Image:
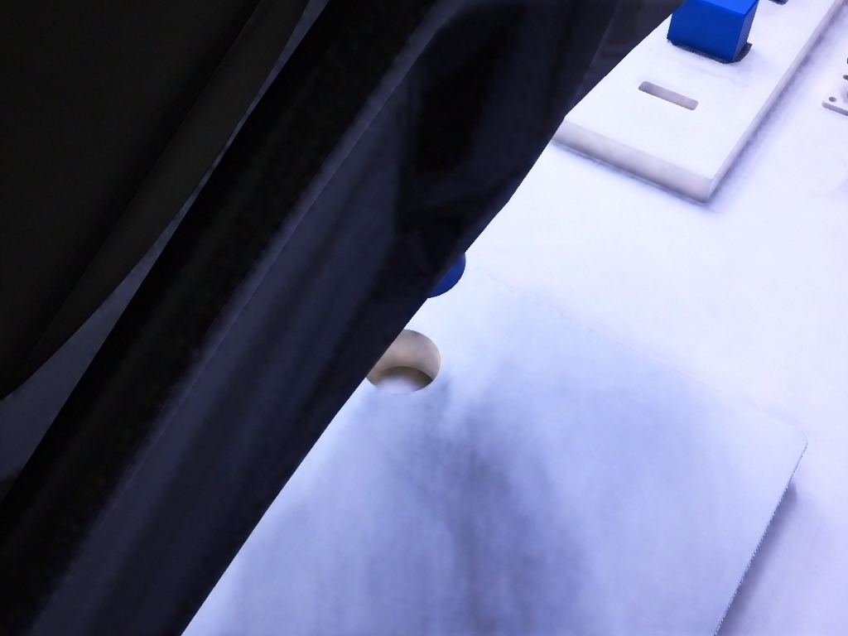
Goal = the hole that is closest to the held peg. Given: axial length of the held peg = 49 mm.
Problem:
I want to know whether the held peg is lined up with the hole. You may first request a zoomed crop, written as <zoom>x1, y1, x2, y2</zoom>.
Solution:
<zoom>320, 190, 560, 430</zoom>
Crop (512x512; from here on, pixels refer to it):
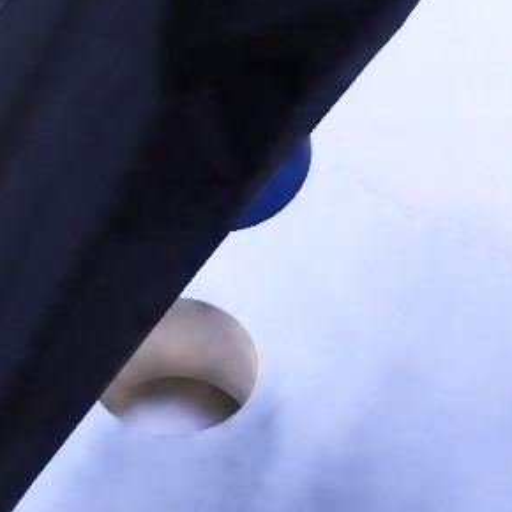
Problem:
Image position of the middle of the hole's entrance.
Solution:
(173, 363)
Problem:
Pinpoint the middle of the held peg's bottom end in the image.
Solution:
(231, 159)
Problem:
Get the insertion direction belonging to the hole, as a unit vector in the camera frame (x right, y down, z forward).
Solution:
[-0.01, 0.63, 0.77]
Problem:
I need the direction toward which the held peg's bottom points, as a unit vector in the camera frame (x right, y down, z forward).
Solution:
[0.21, 0.42, 0.88]
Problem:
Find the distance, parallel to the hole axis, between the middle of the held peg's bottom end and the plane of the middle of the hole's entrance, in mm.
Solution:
25 mm
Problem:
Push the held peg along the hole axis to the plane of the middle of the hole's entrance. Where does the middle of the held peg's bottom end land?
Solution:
(227, 320)
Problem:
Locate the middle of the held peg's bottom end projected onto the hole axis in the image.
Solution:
(172, 204)
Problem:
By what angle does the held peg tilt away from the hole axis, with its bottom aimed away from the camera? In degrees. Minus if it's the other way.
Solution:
14
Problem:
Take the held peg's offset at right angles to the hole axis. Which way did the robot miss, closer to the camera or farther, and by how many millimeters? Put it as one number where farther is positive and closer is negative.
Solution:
+6 mm
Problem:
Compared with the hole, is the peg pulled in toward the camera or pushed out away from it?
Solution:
Pushed out
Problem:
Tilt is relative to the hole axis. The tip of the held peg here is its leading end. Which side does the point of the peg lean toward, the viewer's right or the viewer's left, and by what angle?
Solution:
The viewer's right, 13°
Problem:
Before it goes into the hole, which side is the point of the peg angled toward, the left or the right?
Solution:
It's angled toward the right.
